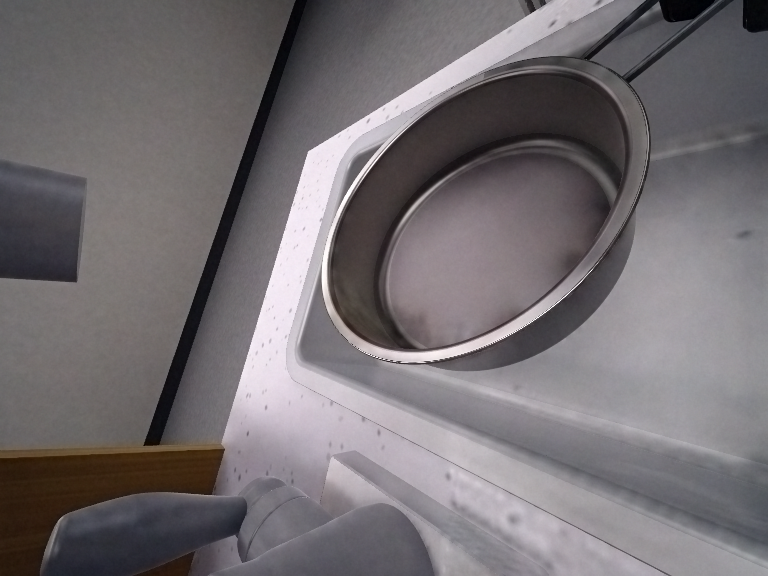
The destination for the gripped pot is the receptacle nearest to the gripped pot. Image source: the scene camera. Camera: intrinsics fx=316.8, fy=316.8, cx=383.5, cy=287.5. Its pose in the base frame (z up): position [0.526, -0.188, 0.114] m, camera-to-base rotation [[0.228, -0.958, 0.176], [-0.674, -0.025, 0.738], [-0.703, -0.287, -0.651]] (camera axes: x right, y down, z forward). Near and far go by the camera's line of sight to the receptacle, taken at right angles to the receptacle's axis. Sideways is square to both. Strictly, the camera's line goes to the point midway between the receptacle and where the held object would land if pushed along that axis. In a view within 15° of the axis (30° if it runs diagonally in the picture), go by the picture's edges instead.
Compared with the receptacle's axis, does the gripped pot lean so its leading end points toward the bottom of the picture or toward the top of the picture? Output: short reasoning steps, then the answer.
Leading end at (477, 248)
20 mm back along its center line: (449, 216)
If it were straight, that would be at (444, 224)
The difference has a component of 9.3 px toward the top of the picture
At about 3.32 px/mm, that's 9.3 / 3.32 = 2.8 mm
Its rear end leans asin(2.8 / 20) = 8° that way, so its leading end points toward the bottom of the picture
=> down

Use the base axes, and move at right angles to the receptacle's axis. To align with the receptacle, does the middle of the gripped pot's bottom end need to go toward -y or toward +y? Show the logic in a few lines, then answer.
Move toward the bottom of the picture ≈ 0.4 mm, along [-0.83, 0.55, 0.00]
Move further from the camera ≈ 28.0 mm, along [0.55, 0.83, 0.00]
y: 0.4 × 0.55 + 28.0 × 0.83 = 23.5 mm
=> +y

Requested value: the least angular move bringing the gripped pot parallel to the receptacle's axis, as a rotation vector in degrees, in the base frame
[-3, -8, 0]

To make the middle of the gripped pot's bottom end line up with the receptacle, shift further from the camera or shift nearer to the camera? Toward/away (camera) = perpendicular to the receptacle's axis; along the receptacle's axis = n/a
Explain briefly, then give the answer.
Leading end at (477, 248), receptacle at (458, 235)
Gap along the axis ≈ 19.0 mm
Pushed straight in, it lands at (502, 265)
Its miss has a component of 52.5 px nearer to the camera
Scale that way ≈ 1.87 px/mm
Offset = 52.5 / 1.87 = 28.1 mm
=> further

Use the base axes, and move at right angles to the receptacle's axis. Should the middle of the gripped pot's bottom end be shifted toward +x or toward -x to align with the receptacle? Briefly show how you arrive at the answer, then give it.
Move toward the bottom of the picture ≈ 0.4 mm, along [-0.83, 0.55, 0.00]
Move further from the camera ≈ 28.0 mm, along [0.55, 0.83, 0.00]
x: 0.4 × -0.83 + 28.0 × 0.55 = 15.1 mm
=> +x

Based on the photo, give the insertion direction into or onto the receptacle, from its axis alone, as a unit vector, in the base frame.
[0.00, 0.00, -1.00]

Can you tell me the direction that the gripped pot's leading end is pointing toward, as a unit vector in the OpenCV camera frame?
[0.63, 0.41, 0.66]

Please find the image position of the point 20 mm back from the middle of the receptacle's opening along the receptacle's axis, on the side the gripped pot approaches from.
(432, 216)

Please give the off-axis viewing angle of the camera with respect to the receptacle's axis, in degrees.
42
